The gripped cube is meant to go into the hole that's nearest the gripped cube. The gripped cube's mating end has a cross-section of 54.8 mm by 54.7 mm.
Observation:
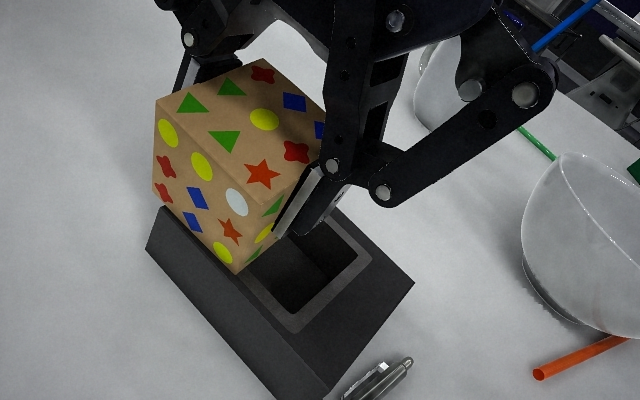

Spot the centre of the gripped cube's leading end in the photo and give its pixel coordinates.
(236, 201)
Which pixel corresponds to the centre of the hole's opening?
(286, 238)
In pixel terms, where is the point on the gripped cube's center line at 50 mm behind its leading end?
(260, 129)
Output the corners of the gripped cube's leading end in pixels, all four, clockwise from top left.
(150, 191), (238, 141), (313, 211), (234, 277)
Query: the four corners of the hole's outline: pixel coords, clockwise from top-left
(200, 219), (282, 179), (359, 255), (292, 316)
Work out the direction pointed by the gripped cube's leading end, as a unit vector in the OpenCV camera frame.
[-0.33, 0.55, 0.76]
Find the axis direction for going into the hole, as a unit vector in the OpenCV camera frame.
[-0.45, 0.65, 0.61]
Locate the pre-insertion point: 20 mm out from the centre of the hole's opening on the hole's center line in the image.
(304, 212)
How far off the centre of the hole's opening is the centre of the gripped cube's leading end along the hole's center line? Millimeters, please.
5.4 mm
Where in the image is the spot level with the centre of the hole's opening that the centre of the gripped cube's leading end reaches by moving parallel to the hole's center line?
(232, 209)
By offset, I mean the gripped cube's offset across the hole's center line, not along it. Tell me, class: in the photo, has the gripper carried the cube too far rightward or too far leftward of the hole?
It has carried it too far leftward.
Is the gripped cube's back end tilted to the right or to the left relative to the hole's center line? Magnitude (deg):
left, 4°
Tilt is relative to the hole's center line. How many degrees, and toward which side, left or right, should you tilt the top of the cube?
4 degrees, right
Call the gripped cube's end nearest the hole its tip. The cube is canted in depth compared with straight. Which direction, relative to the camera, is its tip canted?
Away from the camera
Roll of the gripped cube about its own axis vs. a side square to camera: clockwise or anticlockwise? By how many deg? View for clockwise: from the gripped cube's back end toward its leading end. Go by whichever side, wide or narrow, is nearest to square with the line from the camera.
clockwise, 32°
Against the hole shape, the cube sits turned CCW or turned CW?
CCW
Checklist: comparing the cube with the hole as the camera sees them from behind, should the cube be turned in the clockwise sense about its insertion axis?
Yes
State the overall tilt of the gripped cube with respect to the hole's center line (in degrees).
13°
